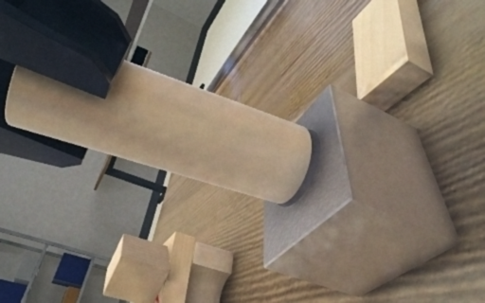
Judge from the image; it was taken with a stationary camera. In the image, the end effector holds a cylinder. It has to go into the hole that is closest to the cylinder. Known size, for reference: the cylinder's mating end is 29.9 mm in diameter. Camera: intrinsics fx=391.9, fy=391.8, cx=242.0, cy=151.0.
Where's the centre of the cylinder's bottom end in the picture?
(288, 164)
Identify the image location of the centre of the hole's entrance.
(295, 167)
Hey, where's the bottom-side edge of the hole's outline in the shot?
(279, 205)
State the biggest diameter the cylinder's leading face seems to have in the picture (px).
81
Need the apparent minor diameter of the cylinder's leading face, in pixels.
36
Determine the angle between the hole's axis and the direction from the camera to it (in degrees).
63
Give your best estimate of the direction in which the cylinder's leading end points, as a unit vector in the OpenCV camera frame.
[0.90, 0.30, 0.32]
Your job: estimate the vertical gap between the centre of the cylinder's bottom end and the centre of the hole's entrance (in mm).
3.1
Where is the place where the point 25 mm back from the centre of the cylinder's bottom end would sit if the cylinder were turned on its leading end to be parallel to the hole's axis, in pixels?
(228, 139)
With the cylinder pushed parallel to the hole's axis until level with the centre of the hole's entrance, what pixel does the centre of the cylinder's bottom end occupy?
(295, 167)
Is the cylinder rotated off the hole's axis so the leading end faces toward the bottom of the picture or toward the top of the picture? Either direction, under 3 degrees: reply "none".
Up
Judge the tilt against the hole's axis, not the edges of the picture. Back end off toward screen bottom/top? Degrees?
Toward screen bottom, 4°
